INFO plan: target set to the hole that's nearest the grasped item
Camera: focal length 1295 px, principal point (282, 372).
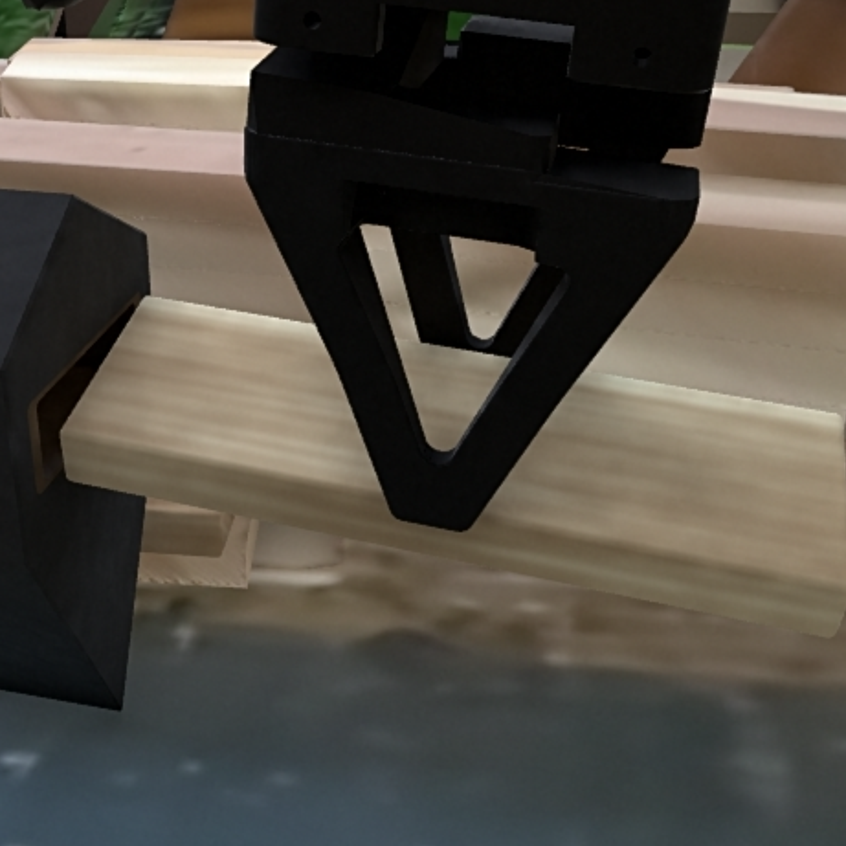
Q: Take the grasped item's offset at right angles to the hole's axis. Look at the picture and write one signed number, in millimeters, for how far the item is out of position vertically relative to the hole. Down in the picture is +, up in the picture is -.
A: -1 mm

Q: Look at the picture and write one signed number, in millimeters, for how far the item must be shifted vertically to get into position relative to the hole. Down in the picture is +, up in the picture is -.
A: +1 mm

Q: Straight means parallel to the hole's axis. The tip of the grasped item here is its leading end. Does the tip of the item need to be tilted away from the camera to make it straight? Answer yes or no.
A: yes

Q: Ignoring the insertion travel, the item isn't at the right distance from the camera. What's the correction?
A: Bring it closer to the camera.

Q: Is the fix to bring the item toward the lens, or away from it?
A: Toward the lens, 3 mm.

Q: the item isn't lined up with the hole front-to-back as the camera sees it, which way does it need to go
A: forward, toward the camera

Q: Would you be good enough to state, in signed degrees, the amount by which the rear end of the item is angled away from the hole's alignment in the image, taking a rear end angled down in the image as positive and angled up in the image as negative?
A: +4°

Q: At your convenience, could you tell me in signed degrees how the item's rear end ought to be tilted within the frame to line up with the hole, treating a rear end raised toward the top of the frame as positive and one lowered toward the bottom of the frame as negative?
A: +4°

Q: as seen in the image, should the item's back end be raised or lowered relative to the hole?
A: it should be raised.

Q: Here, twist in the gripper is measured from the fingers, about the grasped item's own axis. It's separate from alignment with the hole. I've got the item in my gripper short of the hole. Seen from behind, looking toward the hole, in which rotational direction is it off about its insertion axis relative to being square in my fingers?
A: Counter-clockwise

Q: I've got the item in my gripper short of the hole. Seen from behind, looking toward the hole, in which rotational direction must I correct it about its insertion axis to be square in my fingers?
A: Clockwise

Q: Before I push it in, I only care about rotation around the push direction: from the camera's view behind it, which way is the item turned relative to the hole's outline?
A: Counterclockwise

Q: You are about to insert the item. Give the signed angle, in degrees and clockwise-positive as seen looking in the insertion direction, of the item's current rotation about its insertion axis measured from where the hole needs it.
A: -13°
